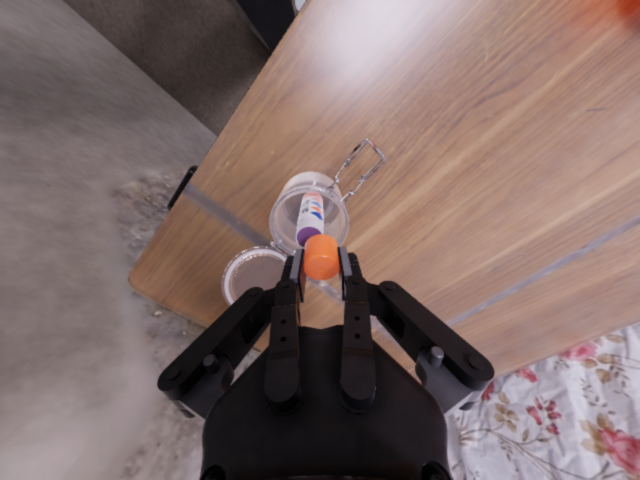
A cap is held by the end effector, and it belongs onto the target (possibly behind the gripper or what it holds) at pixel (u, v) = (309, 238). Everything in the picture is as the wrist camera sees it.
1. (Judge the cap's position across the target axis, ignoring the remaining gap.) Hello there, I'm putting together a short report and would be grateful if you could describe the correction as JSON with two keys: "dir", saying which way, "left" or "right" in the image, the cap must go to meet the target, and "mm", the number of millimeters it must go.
{"dir": "left", "mm": 10.1}
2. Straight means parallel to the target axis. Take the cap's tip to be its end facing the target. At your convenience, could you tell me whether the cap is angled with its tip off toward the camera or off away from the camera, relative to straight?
Toward
